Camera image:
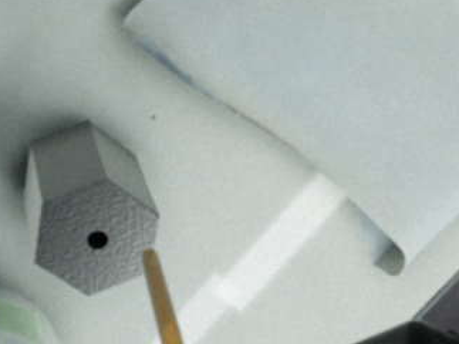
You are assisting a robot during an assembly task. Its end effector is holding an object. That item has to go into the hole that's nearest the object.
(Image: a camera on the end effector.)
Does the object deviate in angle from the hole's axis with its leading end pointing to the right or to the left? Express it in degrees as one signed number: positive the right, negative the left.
2
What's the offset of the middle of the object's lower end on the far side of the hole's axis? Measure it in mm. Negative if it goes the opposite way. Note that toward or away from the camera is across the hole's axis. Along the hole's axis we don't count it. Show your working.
Leading end at x=149, y=256, hole at x=97, y=240
Gap along the axis ≈ 39.3 mm
Pushed straight in, it lands at x=126, y=190
Its miss has a component of 40.7 px nearer to the camera
Scale that way ≈ 3.22 px/mm
Offset = 40.7 / 3.22 = 12.6 mm
Answer: -12.6
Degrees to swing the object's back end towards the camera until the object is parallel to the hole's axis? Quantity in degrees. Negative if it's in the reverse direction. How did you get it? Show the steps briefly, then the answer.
If it were straight, the object would be seen about 30° from end-on
It's seen about 23° from end-on
Its back end leans 30 - 23 = 7° nearer to the camera, so its leading end points further from the camera
Answer: -7
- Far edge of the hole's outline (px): x=100, y=248
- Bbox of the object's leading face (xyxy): [139, 247, 158, 265]
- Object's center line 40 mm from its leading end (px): x=168, y=326
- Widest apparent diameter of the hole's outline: 21 px
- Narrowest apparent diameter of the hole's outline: 18 px
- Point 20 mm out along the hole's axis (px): x=106, y=274
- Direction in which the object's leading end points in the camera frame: [-0.26, -0.46, 0.85]
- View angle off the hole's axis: 28 degrees
